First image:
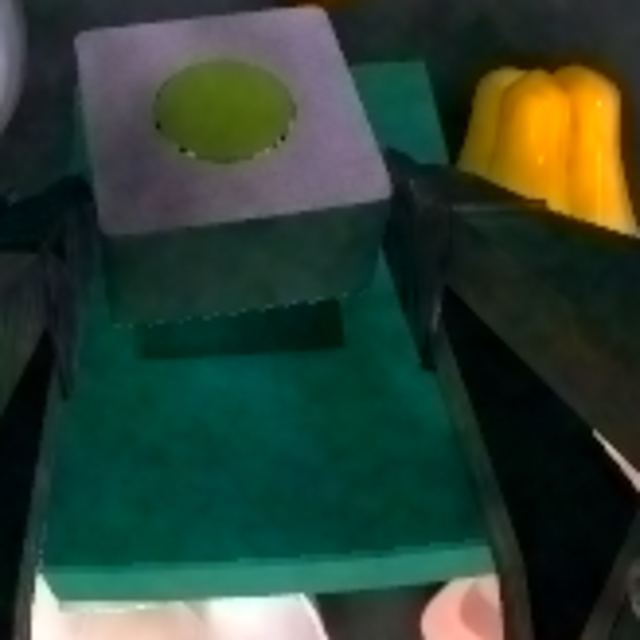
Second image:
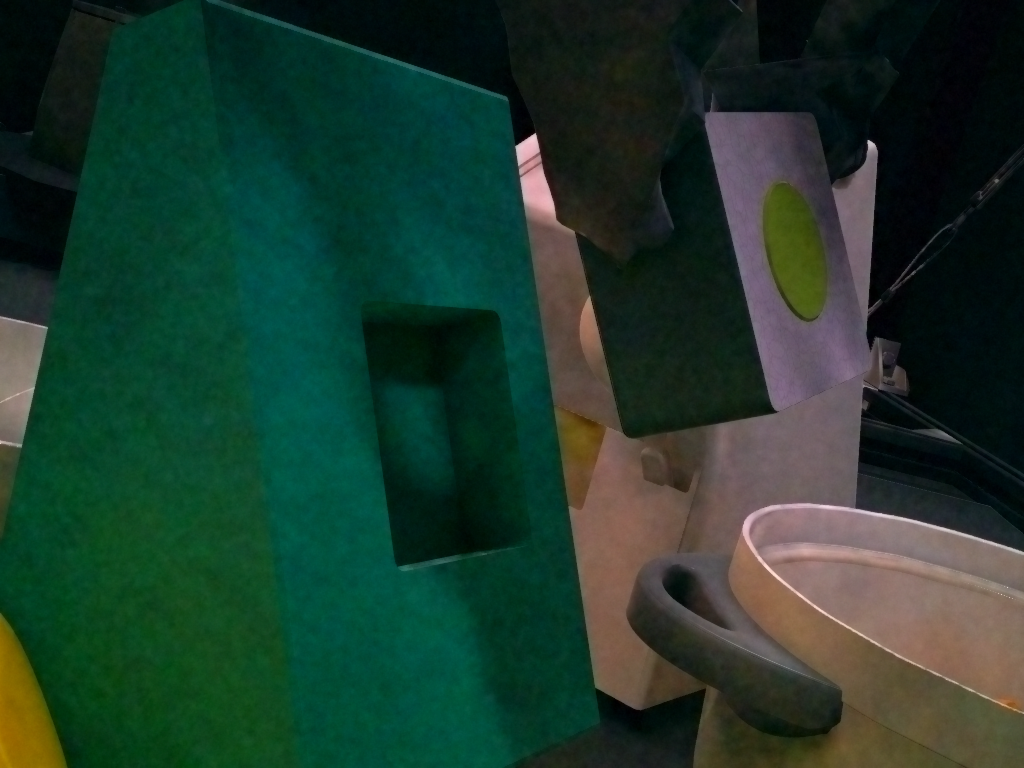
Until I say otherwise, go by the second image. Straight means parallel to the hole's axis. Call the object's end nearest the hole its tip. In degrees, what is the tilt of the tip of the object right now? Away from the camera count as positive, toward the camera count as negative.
+4°

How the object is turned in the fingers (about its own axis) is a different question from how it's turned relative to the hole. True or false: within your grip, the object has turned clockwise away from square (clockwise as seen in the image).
False

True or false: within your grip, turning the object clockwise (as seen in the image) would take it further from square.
False

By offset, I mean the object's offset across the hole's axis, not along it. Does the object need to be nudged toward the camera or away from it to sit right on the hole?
Toward it

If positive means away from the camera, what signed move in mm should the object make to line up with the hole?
-3.2 mm

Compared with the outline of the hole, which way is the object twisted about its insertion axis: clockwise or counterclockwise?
It's twisted counterclockwise.

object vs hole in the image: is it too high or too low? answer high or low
high
